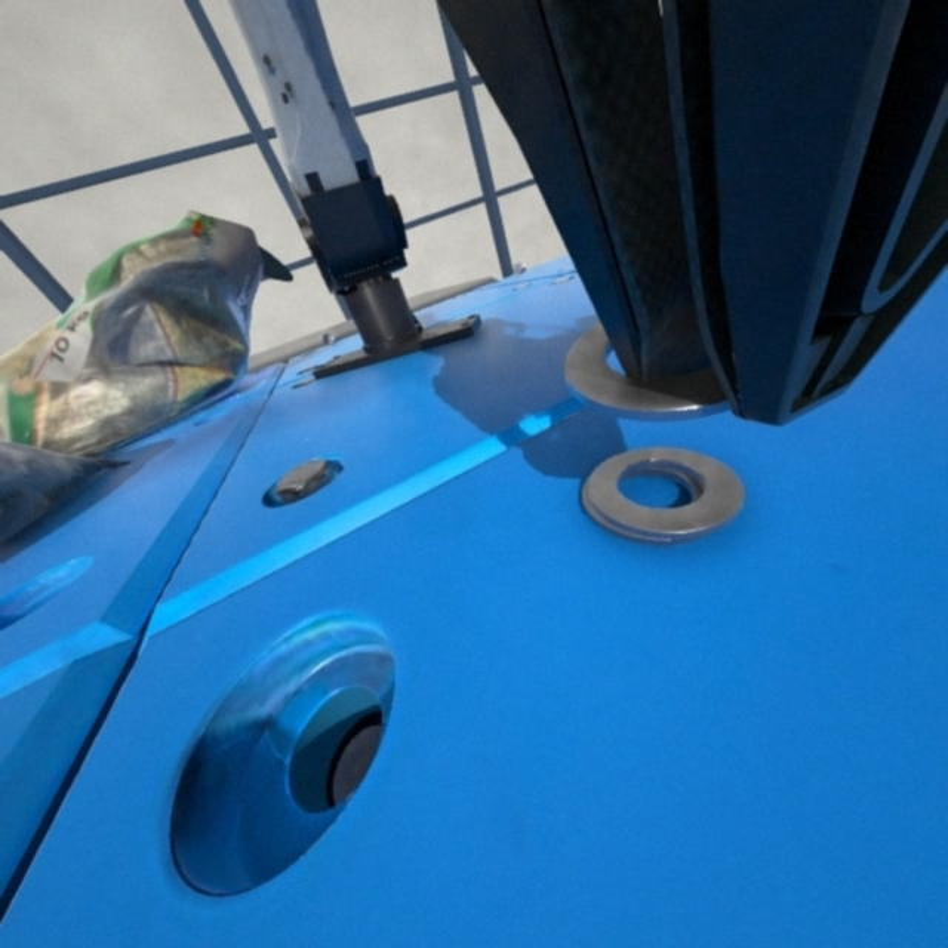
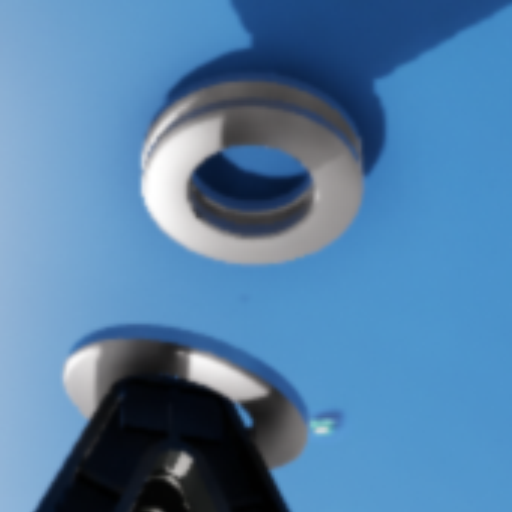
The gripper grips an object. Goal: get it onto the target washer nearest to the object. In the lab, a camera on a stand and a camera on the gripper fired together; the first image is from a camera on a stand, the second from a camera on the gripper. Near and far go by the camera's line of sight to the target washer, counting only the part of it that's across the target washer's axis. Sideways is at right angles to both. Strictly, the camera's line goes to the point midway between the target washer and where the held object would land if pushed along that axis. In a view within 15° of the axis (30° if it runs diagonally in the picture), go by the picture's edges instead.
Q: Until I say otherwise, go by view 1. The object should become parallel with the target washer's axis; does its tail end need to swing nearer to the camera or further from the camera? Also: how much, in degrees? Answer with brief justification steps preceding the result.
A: If it were straight, the object would be seen about 70° from end-on
It's seen about 57° from end-on
Its tail end leans 70 - 57 = 13° nearer to the camera, so its leading end points further from the camera
So: 13 degrees further
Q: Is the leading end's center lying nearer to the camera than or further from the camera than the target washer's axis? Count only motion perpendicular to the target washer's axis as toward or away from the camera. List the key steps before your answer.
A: View 1: leading end at (665, 357), target washer at (658, 481)
View 2: leading end at (187, 394), target washer at (251, 194)
Let g be the gap along the axis, d the offset away from view 1's camera, and s the offset to the right in view 1
s ≈ 0.2 mm
In view 1 it looks 19.4 mm out along the axis: 0.78 g + 0.62 d = 19.4
In view 2 it looks -6.8 mm across the axis (right is positive): 0.91 d + 0.42 s = -6.8
Solving: g = 30.9 mm, d = -7.6 mm
So: Nearer
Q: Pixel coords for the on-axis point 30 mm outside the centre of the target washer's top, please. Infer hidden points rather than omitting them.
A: (664, 346)
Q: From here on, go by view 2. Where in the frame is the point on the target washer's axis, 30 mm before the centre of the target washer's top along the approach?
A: (245, 375)
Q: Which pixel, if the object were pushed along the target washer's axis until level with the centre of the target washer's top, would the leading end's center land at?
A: (202, 209)
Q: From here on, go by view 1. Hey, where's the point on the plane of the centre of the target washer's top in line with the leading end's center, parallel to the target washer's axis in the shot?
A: (657, 503)
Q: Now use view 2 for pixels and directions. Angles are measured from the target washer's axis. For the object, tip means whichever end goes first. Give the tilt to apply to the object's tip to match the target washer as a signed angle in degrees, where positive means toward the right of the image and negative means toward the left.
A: -11°
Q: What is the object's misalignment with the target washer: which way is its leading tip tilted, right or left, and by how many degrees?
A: Right, 11 degrees
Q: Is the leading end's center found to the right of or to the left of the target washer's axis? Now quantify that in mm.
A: 6.7 mm left
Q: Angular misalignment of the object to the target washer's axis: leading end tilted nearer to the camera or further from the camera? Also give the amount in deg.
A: 7 degrees nearer
